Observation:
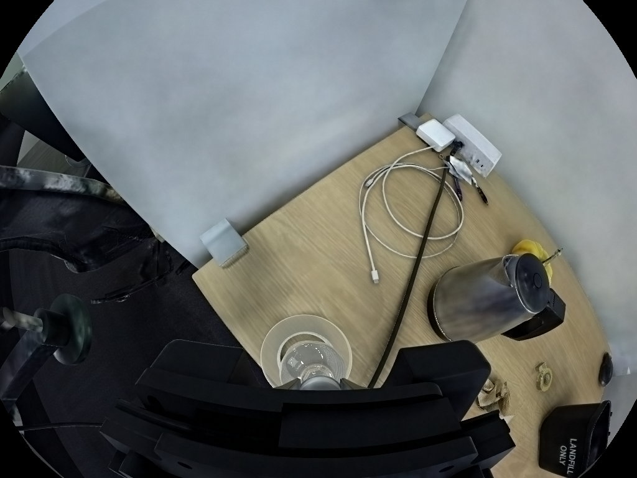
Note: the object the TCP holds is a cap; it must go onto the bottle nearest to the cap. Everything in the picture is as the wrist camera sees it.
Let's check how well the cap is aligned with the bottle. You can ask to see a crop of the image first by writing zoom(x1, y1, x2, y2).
zoom(270, 340, 370, 440)
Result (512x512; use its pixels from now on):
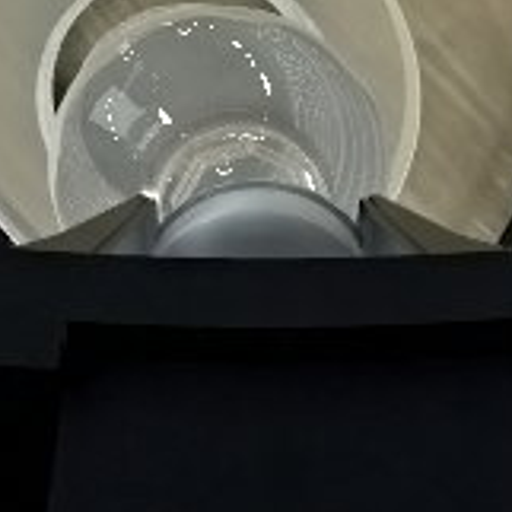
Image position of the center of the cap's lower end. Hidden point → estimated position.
[257, 286]
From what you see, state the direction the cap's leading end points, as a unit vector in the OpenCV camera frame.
[0.01, 0.31, 0.95]
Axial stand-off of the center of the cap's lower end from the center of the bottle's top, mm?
Unclear when looking along the axis: about 29 to 49 mm. A look from the side would settle it.
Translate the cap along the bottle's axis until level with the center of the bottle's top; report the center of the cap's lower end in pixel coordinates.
[233, 235]
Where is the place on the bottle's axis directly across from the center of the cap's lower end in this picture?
[274, 261]
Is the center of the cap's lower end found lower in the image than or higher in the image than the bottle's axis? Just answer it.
lower
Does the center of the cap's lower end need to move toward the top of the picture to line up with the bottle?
yes
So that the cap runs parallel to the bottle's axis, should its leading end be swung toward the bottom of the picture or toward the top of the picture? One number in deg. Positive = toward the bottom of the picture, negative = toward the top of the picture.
5.4
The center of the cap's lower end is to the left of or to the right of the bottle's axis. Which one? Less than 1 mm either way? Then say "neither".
left
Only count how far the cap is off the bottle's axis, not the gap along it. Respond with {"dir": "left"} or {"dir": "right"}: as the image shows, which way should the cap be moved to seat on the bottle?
{"dir": "right"}
